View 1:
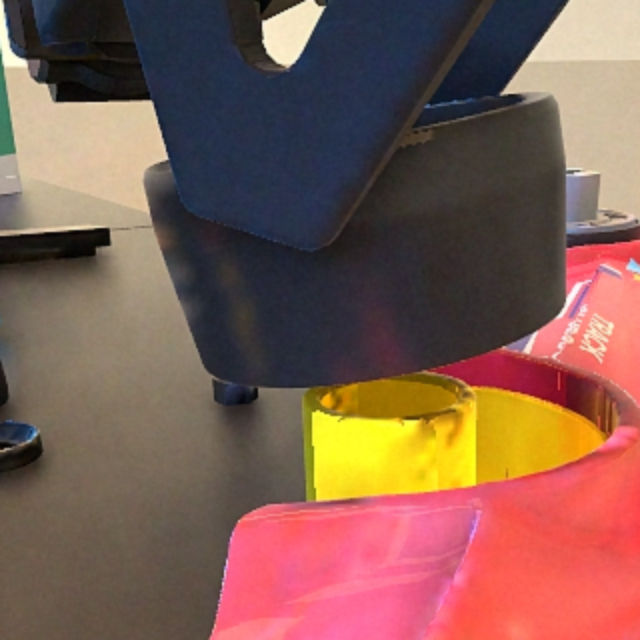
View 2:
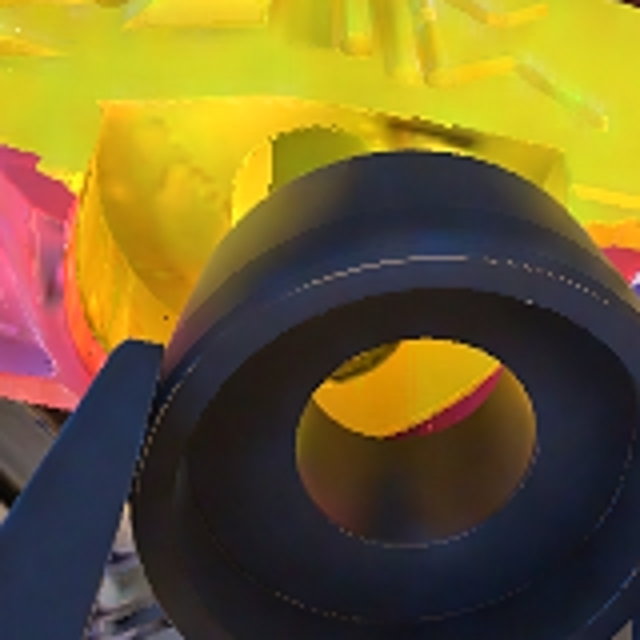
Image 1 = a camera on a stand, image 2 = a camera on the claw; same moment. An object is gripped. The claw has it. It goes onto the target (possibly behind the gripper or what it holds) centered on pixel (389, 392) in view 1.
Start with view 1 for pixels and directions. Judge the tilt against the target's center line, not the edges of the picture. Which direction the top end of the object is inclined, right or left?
It is inclined to the left.
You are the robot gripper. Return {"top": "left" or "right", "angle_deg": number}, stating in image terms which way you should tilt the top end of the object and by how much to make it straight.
{"top": "right", "angle_deg": 9}
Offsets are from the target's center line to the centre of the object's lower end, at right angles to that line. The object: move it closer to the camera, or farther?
Closer
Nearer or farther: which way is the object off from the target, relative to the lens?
Farther
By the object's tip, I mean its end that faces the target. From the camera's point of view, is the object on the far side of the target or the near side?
The far side
